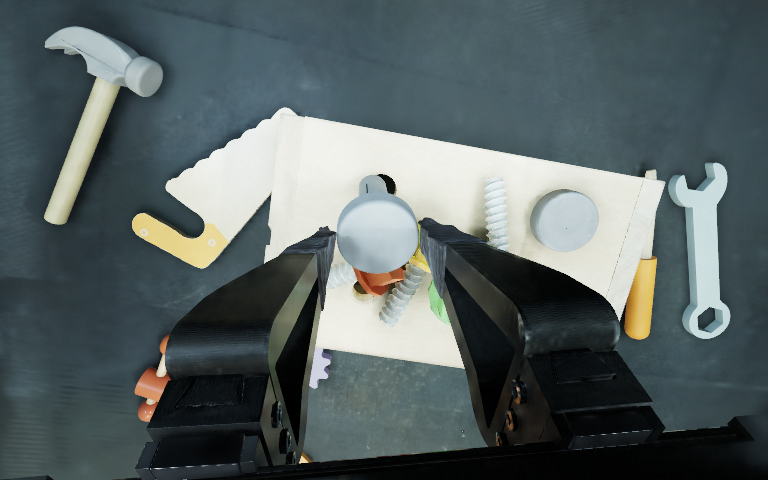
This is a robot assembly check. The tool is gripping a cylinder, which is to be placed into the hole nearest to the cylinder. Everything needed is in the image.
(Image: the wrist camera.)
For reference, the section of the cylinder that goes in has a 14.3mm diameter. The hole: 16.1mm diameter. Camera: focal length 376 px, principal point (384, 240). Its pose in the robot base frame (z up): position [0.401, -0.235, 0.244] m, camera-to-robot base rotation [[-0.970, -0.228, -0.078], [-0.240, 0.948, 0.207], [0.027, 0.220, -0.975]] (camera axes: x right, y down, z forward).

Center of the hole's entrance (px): (381, 189)
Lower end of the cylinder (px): (372, 187)
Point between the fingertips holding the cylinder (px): (377, 231)
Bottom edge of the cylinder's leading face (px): (372, 200)
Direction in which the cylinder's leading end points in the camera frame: [-0.07, -0.50, 0.87]
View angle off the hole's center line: 5°
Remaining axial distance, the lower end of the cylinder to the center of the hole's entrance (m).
Hard to tell from nearly end-on: roughly 0.000 to 0.015 m. A side view would settle it.
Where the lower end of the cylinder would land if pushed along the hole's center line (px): (372, 186)
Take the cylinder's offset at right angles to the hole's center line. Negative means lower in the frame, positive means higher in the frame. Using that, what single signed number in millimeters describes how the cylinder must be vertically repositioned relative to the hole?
-1 mm
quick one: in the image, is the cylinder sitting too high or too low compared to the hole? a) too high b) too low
a
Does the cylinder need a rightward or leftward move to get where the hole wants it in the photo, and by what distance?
Rightward, 5 mm
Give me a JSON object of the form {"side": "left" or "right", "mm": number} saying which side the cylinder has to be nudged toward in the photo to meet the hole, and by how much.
{"side": "right", "mm": 5}
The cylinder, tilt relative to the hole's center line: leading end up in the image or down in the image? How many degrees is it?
17° up
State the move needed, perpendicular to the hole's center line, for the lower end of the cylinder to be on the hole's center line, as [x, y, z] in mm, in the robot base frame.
[-4.9, 0.2, 0.0]
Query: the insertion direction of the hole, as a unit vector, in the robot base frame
[0.00, 0.00, -1.00]
